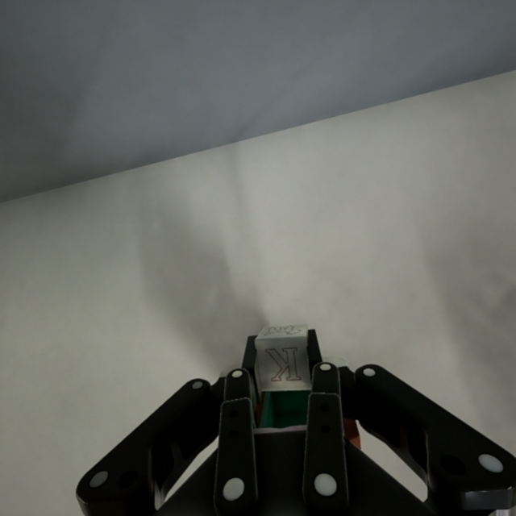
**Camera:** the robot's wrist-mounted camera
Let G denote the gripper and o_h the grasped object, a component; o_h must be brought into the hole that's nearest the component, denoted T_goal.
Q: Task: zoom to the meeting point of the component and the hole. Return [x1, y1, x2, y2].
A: [190, 310, 360, 480]
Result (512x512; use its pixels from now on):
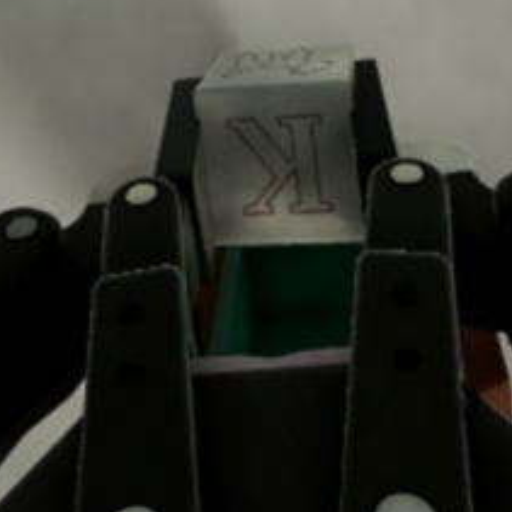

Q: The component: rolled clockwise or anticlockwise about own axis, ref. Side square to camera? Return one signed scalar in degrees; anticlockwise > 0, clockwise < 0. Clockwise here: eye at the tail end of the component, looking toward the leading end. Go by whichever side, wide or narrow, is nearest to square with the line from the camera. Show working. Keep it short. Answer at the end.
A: Across its leading end, its midline runs from (225, 212) to (371, 207)
Square to the camera, that would run from (224, 217) to (370, 202)
So it's rolled about 9° clockwise
So: -9

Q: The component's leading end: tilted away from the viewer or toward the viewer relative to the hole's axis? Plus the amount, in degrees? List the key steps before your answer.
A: Leading end at (297, 210)
30 mm back along its center line: (278, 65)
If it were straight, that would be at (278, 75)
The difference has a component of 13.6 px away from the viewer
At about 2.25 px/mm, that's 13.6 / 2.25 = 6.0 mm
Its tail end leans asin(6.0 / 30) = 12° that way, so its leading end points toward the viewer
So: Toward, 12 deg

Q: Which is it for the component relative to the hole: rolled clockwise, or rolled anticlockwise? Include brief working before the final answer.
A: Across its leading end, its midline runs from (225, 212) to (371, 207)
Matched to the hole, that would run from (224, 214) to (371, 206)
So it's rolled about 3° clockwise
So: Clockwise

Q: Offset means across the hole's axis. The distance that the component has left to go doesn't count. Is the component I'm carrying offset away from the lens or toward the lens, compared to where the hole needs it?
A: It's offset away from the lens.

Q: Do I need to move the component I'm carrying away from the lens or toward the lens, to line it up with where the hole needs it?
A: I need to move it toward the lens.

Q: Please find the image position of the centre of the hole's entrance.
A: (312, 297)

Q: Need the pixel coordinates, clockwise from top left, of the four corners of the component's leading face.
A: (237, 183), (372, 177), (370, 243), (210, 247)

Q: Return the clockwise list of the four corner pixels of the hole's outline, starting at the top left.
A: (241, 247), (386, 241), (399, 359), (225, 361)

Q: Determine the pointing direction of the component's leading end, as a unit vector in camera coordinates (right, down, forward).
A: [0.13, 0.99, -0.02]

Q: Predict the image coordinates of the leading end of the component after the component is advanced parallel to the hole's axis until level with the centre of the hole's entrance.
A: (304, 261)
